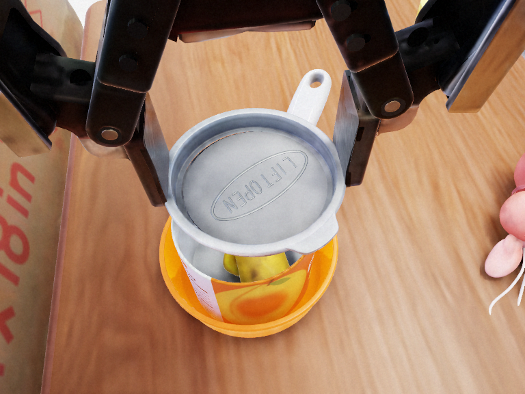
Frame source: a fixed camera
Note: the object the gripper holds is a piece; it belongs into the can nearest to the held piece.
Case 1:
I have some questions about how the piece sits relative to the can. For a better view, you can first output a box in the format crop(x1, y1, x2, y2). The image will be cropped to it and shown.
crop(80, 40, 350, 310)
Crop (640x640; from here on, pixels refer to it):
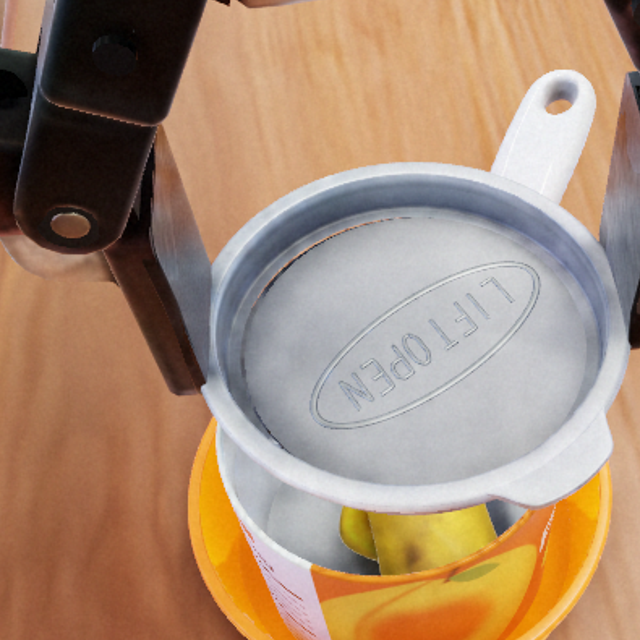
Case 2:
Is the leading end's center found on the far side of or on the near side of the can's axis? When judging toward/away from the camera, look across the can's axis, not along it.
Near side
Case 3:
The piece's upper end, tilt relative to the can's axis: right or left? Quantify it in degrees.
0 degrees
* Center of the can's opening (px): (390, 419)
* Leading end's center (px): (413, 348)
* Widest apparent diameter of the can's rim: 338 px
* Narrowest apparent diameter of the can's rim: 285 px
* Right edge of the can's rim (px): (558, 403)
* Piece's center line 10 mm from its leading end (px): (410, 309)
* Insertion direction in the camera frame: [0.03, 0.56, 0.83]
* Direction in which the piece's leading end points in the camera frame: [0.03, 0.57, 0.82]
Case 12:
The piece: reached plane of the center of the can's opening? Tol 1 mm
No
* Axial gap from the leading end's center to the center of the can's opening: 27.6 mm
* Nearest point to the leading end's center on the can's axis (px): (380, 329)
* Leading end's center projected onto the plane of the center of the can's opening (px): (420, 436)
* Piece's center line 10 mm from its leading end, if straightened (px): (411, 309)
